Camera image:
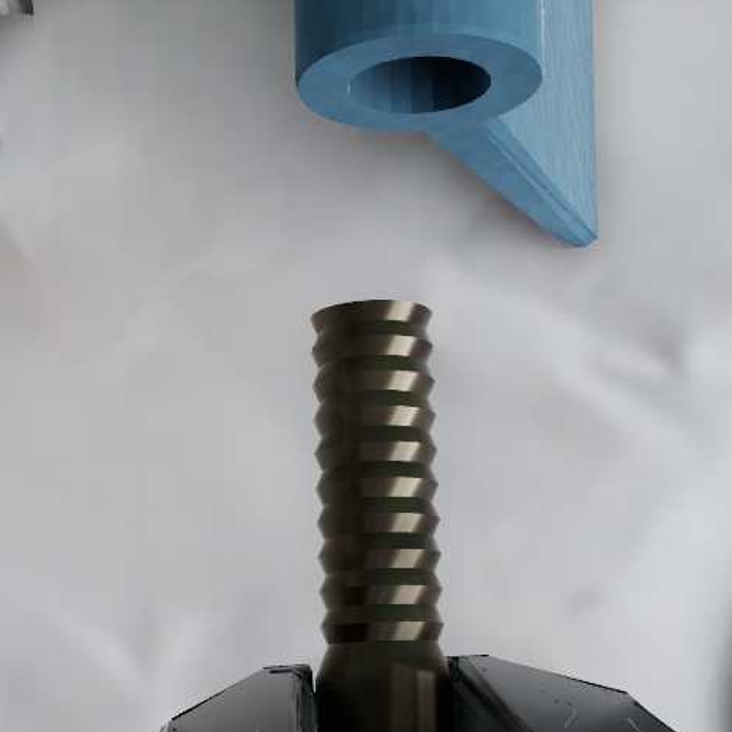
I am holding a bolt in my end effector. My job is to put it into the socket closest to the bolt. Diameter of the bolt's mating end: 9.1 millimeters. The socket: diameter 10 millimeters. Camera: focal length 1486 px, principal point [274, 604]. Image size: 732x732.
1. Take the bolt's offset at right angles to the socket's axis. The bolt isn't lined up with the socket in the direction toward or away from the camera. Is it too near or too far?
Too near
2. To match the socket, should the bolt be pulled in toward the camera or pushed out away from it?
Pushed out
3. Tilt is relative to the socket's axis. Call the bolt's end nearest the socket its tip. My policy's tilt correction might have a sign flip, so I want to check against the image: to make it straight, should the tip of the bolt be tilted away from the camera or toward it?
The tip should be tilted toward the camera.
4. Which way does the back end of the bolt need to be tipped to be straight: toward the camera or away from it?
The back end needs to be tipped away from the camera.
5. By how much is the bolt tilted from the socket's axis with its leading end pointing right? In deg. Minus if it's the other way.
-1
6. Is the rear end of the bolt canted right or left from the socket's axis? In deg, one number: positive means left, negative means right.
-1
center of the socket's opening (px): [419, 86]
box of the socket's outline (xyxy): [347, 56, 490, 113]
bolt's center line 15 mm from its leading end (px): [378, 535]
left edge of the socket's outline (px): [347, 89]
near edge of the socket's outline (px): [420, 56]
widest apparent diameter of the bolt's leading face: 123 px
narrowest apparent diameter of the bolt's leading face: 34 px
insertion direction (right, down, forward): [-0.01, -1.00, 0.05]
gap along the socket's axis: 0.0170 m
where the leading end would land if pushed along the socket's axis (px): [366, 73]
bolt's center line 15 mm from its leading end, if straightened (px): [374, 536]
